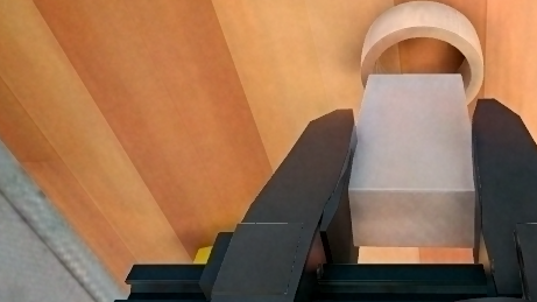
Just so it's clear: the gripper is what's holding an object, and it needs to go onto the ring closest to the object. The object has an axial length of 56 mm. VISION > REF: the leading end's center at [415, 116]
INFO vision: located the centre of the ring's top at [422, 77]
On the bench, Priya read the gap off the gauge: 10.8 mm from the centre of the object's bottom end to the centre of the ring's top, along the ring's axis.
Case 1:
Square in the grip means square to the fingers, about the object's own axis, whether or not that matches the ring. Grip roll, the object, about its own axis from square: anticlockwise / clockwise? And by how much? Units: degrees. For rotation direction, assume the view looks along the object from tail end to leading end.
1° clockwise
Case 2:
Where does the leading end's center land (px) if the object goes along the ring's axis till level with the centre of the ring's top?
[415, 93]
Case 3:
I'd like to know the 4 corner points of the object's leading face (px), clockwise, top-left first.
[368, 73], [461, 73], [459, 157], [372, 156]
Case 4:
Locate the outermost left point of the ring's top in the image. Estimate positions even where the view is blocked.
[360, 78]
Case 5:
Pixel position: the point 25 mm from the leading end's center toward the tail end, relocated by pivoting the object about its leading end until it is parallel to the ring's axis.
[415, 181]
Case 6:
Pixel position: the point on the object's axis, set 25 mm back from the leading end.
[414, 162]
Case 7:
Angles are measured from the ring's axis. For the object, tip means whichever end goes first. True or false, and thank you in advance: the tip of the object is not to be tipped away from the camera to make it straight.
True
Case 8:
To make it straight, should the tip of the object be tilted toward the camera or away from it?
The tip should be tilted 16° toward the camera.
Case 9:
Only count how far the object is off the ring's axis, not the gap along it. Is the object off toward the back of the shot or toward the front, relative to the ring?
Toward the back
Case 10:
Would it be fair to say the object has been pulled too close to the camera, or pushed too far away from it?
pushed
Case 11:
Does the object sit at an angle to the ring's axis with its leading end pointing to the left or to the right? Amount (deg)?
1° right
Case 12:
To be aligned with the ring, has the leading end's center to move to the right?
yes
